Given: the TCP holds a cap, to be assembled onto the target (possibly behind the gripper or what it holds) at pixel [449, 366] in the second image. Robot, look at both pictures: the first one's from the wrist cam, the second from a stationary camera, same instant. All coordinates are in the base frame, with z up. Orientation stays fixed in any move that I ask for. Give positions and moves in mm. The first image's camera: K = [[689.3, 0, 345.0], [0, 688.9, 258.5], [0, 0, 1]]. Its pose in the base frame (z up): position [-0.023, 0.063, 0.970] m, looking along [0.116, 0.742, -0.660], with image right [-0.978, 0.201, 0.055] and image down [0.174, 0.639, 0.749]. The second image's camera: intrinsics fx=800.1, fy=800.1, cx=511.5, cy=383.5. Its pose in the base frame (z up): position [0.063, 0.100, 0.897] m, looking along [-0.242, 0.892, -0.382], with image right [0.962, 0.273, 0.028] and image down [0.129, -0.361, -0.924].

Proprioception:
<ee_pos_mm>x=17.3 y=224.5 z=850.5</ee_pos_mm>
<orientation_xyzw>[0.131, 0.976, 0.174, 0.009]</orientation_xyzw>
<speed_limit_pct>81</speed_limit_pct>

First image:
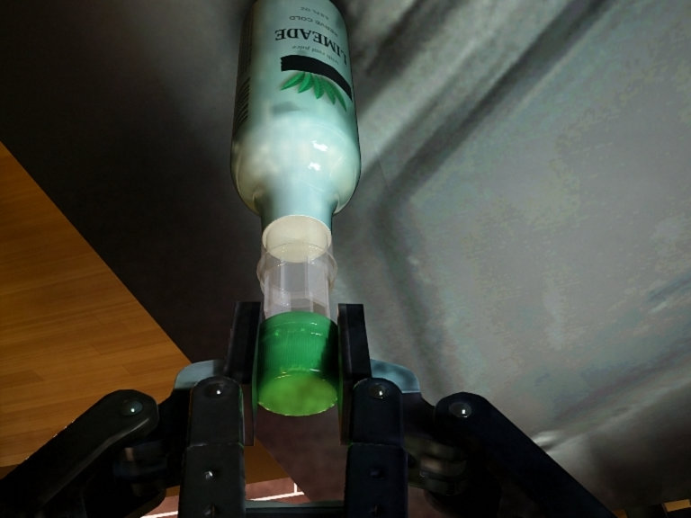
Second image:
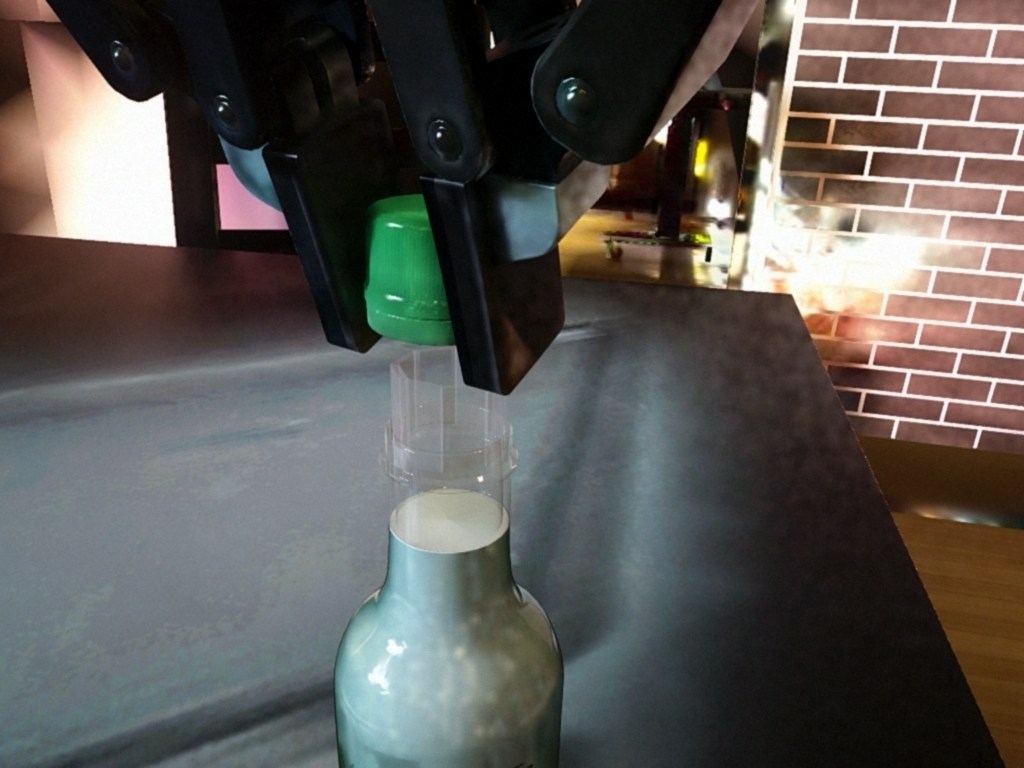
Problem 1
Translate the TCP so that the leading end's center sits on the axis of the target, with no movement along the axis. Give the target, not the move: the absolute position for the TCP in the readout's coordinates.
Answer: x=17.8 y=226.4 z=850.5
